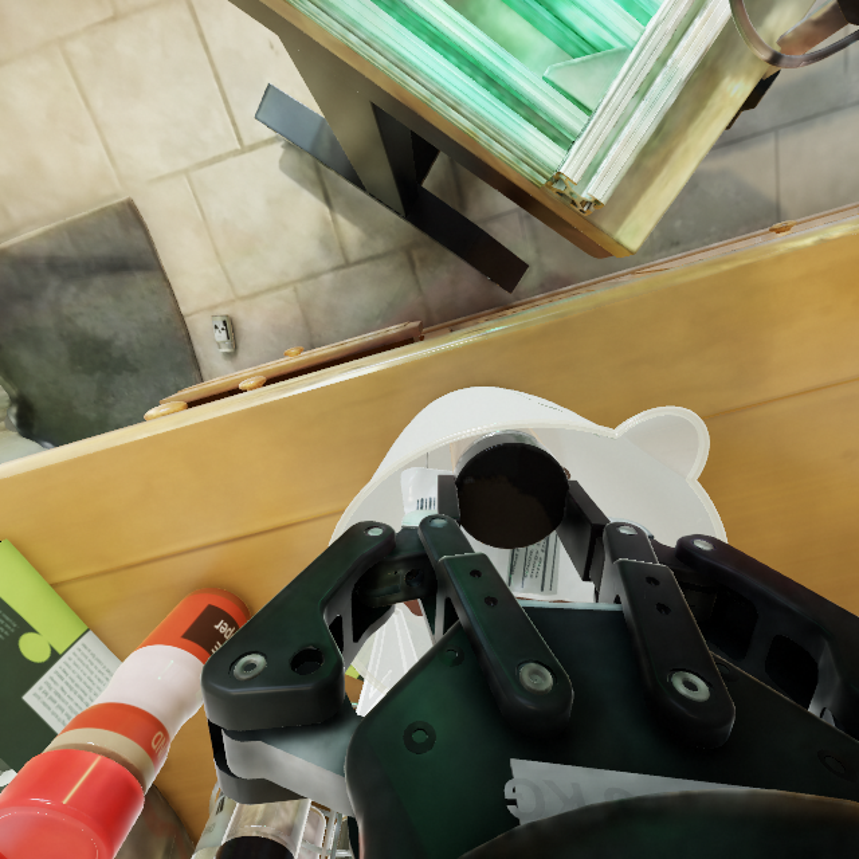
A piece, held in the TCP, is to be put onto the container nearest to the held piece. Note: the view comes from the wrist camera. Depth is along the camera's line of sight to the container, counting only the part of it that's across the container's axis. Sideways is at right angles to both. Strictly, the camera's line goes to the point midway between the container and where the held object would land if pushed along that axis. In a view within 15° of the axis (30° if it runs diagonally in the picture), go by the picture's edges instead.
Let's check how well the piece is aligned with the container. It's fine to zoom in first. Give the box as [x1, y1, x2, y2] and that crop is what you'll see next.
[380, 380, 580, 580]
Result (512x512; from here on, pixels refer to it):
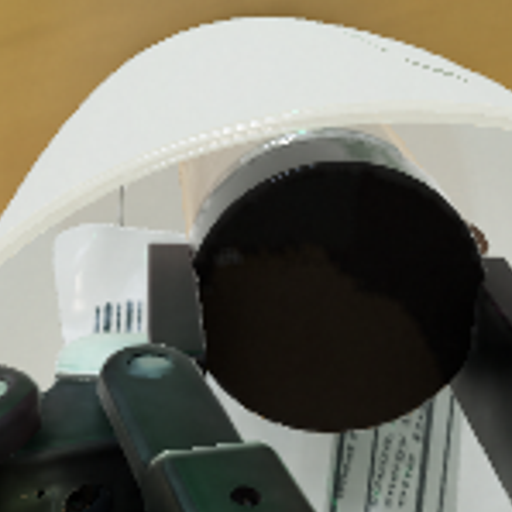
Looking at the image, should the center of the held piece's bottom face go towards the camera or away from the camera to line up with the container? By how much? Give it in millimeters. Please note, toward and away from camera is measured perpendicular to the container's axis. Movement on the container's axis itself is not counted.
Towards, 0.5 mm
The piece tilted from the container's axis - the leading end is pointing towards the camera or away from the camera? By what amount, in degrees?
Away, 1 degree
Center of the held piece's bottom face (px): (323, 270)
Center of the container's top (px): (321, 256)
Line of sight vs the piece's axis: 26 degrees
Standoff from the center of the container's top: 4.0 mm
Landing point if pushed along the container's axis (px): (319, 259)
